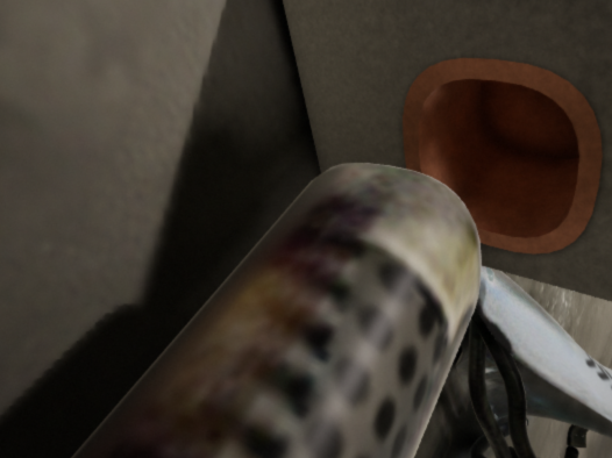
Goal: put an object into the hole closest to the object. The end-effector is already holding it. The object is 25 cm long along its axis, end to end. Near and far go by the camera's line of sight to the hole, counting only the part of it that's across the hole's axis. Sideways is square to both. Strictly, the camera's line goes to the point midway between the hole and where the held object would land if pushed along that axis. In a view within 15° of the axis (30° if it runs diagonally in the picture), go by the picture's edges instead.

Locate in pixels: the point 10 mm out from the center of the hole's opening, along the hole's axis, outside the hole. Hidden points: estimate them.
(473, 186)

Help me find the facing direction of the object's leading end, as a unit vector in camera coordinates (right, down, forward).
[0.47, -0.60, 0.65]

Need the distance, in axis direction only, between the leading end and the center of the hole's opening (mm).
33.2

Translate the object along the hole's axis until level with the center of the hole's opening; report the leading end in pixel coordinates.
(477, 143)

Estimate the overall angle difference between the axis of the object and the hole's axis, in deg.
6
